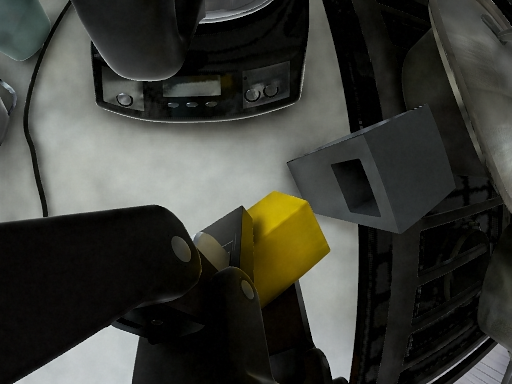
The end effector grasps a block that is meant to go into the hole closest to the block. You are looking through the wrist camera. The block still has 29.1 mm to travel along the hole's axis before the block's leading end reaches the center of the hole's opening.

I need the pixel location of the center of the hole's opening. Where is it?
(354, 188)
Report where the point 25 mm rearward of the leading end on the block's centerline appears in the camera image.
(256, 255)
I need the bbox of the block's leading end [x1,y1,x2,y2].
[273, 189, 332, 251]
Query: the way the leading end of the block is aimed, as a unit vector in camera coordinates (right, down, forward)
[0.79, -0.57, 0.25]
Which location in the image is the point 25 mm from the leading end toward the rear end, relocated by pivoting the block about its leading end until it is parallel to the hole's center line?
(249, 246)
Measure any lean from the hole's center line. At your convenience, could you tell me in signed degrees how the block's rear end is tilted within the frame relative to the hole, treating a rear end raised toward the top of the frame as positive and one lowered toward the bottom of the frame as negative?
-10.5°
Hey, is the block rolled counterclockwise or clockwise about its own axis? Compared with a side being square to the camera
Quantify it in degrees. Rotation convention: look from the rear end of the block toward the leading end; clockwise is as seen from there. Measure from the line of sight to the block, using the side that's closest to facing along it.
clockwise, 32.5°
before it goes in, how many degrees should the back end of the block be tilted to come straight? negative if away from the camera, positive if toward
-4.8°
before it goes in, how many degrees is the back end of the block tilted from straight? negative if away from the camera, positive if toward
+4.8°
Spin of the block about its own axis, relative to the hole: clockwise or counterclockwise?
clockwise
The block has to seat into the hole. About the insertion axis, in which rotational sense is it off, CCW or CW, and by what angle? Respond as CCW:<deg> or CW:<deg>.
CW:14.2
